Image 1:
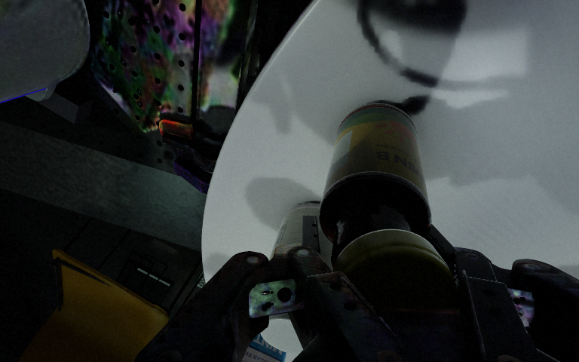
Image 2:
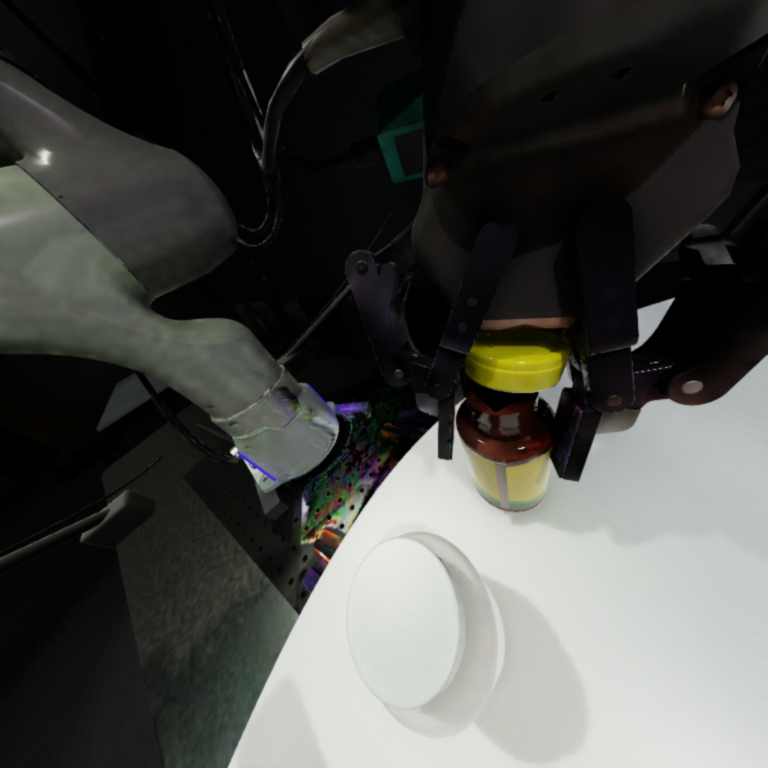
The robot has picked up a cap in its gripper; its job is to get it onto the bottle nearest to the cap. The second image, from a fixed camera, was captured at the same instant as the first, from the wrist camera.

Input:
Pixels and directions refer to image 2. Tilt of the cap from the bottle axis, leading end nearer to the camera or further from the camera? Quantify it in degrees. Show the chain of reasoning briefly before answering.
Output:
If it were straight, the cap would be seen about 47° from end-on
It's seen about 62° from end-on
Its back end leans 62 - 47 = 15° further from the camera, so its leading end points nearer to the camera
Answer: nearer, 15°
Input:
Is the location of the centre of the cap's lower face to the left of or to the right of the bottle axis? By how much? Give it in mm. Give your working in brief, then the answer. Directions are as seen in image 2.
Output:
Leading end at (509, 369), bottle at (499, 388)
Gap along the axis ≈ 8.1 mm
Pushed straight on, it lands at (509, 381)
Its miss has a component of 11.0 px to the right
Scale that way ≈ 2.29 px/mm
Offset = 11.0 / 2.29 = 4.8 mm
Answer: right, 4.8 mm
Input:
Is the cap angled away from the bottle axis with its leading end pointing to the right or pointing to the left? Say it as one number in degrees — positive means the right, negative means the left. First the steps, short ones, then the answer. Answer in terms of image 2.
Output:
Leading end at (509, 369)
10 mm back along its center line: (512, 349)
If it were straight, that would be at (508, 353)
The difference has a component of 4.4 px to the right
At about 2.57 px/mm, that's 4.4 / 2.57 = 1.7 mm
Its back end leans asin(1.7 / 10) = 10° that way, so its leading end points to the left
Answer: -10
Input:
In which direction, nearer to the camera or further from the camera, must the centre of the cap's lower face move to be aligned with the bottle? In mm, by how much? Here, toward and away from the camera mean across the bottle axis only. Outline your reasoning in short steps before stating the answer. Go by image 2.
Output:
Image 2: leading end at (509, 369), bottle at (499, 388)
Image 1: leading end at (386, 275), bottle at (371, 264)
Let g be the gap along the axis, d the offset away from image 2's camera, and s the offset to the right in image 2
s ≈ 4.8 mm
In image 2 it looks 9.0 mm out along the axis: 0.68 g + 0.73 d - 0.02 s = 9.0
In image 1 it looks 3.5 mm out along the axis: 0.76 g - 0.64 d + 0.09 s = 3.5
Solving: g = 8.1 mm, d = 4.9 mm
Answer: nearer, 4.9 mm
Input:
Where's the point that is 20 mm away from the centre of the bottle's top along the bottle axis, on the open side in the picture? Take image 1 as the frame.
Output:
(369, 308)
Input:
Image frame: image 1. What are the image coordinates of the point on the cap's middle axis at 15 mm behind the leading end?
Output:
(396, 305)
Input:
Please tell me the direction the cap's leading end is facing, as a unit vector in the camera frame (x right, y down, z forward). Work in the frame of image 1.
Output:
[0.04, -0.39, 0.92]
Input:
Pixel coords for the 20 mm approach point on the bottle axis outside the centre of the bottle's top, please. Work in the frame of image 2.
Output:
(496, 358)
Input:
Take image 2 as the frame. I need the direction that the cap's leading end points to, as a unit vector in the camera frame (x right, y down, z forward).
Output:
[0.14, 0.84, 0.52]
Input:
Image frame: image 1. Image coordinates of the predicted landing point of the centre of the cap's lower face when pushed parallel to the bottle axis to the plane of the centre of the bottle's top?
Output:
(386, 258)
